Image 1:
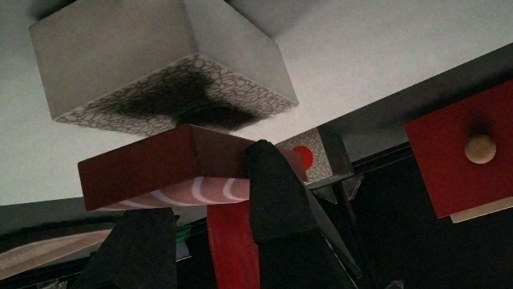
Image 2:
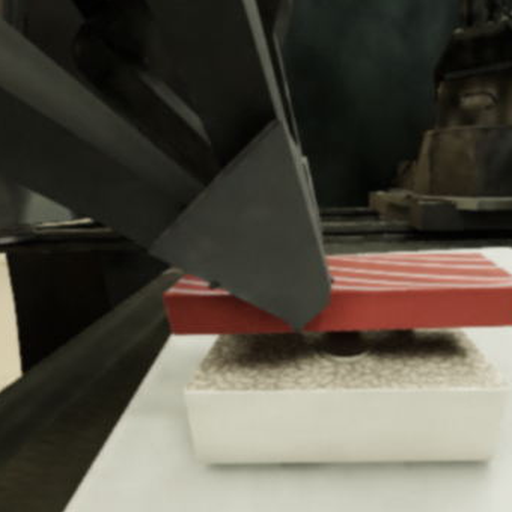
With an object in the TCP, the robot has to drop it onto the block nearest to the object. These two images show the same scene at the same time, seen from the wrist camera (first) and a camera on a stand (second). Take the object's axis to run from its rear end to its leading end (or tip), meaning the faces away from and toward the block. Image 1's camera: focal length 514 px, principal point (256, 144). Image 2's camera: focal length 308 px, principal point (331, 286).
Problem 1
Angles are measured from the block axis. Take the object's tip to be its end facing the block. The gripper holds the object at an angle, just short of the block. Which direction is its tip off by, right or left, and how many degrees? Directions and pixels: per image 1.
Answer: Right, 4 degrees
